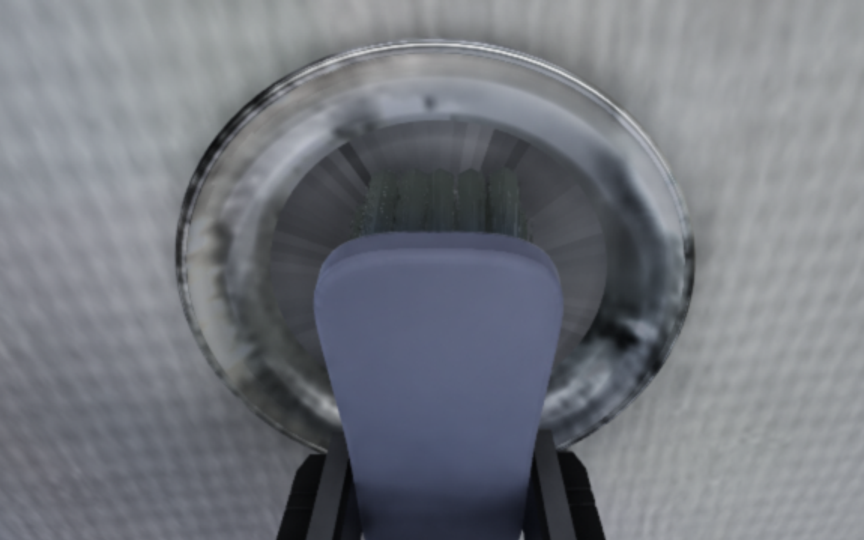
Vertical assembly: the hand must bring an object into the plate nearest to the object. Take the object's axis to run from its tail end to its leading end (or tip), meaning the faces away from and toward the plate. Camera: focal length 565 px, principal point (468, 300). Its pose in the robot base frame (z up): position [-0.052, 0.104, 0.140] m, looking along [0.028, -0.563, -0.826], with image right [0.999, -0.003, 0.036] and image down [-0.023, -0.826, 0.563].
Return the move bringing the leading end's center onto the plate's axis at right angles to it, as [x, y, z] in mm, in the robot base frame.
[-1.3, -7.1, 0.0]

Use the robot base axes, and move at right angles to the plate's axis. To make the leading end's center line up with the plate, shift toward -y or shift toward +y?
-y

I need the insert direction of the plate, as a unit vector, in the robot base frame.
[0.00, 0.00, -1.00]

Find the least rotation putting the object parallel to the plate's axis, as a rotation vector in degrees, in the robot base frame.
[-9, 1, 0]

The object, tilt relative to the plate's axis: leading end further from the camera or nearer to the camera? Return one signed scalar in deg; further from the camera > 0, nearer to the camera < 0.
-9.1

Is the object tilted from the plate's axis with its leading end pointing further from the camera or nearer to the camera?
nearer

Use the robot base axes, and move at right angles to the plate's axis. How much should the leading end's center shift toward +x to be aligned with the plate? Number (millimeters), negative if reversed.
-1.3

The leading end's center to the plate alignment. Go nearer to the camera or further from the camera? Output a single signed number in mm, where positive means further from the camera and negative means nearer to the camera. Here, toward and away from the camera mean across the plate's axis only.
7.2

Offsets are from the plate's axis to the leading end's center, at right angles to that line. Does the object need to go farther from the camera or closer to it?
Farther from the camera, by 7.2 mm.

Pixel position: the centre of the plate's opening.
(439, 313)

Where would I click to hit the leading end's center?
(443, 331)

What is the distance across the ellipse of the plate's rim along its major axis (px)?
498 px

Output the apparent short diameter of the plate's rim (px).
416 px

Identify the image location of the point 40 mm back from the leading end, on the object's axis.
(442, 489)

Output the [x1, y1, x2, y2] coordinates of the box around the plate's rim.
[186, 54, 684, 471]

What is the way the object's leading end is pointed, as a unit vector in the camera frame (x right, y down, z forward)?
[-0.02, -0.69, 0.73]

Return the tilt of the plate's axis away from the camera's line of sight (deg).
35.5 degrees

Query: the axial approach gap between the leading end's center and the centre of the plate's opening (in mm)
17.7 mm

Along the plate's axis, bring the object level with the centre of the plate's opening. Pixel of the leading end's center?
(443, 290)

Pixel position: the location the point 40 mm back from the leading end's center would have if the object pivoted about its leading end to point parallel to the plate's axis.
(443, 468)
